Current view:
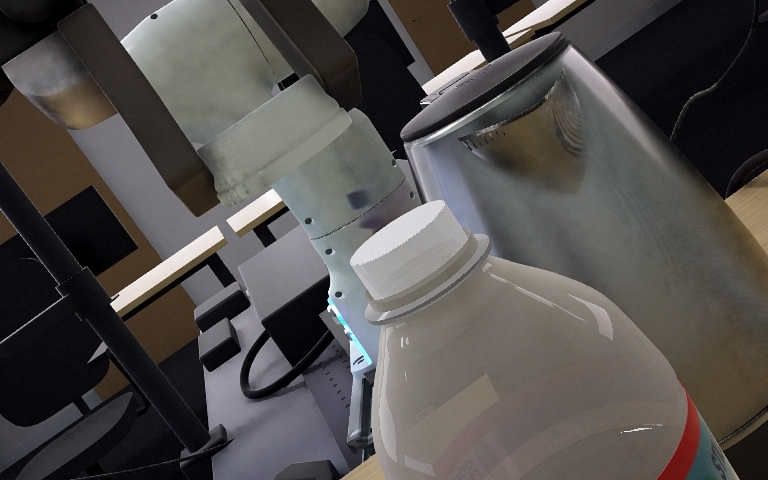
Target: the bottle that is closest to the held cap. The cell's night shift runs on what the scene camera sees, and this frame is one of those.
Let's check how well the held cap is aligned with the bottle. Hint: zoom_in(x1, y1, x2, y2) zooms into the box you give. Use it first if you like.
zoom_in(220, 50, 550, 380)
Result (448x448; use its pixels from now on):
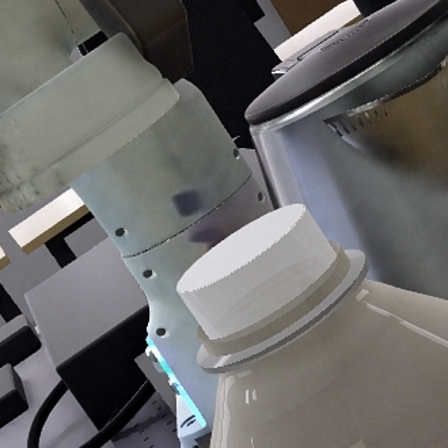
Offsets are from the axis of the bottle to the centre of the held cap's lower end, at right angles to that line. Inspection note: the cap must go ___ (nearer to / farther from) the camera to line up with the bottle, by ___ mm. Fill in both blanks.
Farther from, 5.8 mm
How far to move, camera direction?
5.8 mm away from the camera.
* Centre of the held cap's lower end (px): (94, 155)
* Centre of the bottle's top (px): (239, 246)
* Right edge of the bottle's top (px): (303, 203)
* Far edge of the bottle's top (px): (229, 235)
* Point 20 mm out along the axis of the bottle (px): (162, 130)
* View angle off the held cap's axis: 85.4°
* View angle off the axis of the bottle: 78.2°
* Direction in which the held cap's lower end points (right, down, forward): [0.55, 0.80, 0.22]
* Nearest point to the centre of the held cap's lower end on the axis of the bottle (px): (151, 113)
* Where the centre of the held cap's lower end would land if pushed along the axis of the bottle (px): (187, 291)
